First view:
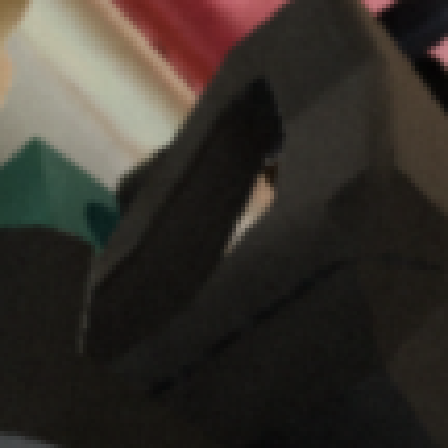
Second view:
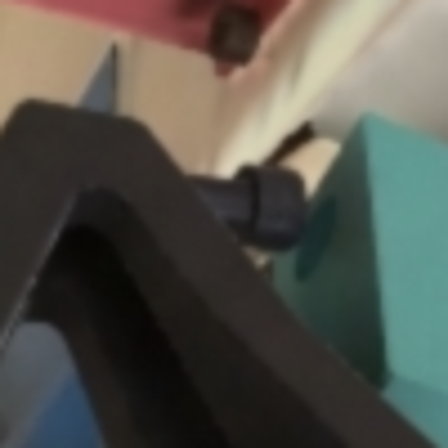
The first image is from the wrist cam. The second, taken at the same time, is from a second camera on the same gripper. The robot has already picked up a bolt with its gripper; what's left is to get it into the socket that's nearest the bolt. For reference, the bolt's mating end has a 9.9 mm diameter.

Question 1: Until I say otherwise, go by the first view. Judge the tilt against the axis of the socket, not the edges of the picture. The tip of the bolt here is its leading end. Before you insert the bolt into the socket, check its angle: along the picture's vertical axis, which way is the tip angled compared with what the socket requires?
Up
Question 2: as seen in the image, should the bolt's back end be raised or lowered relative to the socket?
it should be raised.
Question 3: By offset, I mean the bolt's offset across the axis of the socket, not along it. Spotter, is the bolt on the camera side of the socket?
No
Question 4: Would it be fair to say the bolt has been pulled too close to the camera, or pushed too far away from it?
pushed
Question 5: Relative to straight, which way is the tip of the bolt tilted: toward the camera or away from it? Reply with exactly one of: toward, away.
away
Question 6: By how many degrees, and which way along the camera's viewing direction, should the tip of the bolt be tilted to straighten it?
17° toward the camera
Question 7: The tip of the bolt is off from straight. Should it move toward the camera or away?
toward
